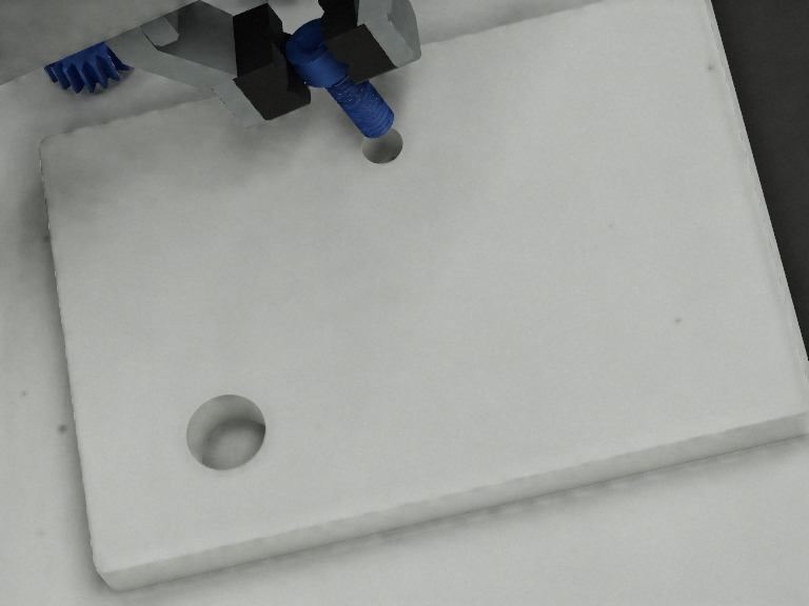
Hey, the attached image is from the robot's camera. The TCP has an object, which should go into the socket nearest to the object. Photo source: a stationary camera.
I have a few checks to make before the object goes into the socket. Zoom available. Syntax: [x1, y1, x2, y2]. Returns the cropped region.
[260, 0, 460, 200]
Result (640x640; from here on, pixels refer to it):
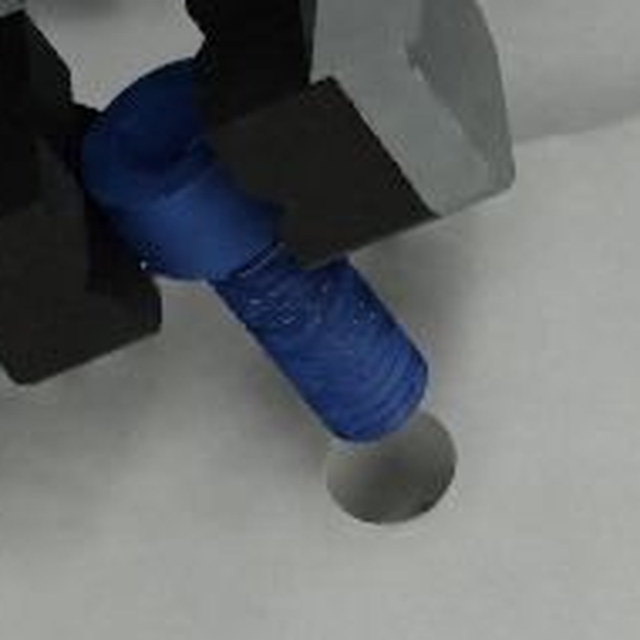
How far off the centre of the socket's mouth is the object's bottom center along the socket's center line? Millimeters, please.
6.7 mm
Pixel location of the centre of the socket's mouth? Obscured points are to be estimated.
[390, 464]
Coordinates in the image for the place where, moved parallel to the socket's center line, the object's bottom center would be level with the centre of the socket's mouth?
[394, 442]
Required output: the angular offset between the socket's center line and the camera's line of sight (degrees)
30
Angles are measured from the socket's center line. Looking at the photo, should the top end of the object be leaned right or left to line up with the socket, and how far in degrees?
Right, 15°
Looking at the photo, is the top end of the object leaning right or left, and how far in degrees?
Left, 15°
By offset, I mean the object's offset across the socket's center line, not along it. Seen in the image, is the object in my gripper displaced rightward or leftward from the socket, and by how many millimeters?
Rightward, 0.8 mm
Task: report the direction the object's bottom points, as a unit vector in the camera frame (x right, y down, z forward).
[0.48, 0.55, 0.68]
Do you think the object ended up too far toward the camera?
No
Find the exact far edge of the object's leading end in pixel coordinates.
[367, 355]
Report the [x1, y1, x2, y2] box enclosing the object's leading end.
[324, 347, 430, 443]
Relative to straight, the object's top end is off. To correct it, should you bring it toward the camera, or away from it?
toward
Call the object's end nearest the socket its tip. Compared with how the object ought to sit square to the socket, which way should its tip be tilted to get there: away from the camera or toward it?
Away from the camera
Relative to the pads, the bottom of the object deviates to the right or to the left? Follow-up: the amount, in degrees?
3° right
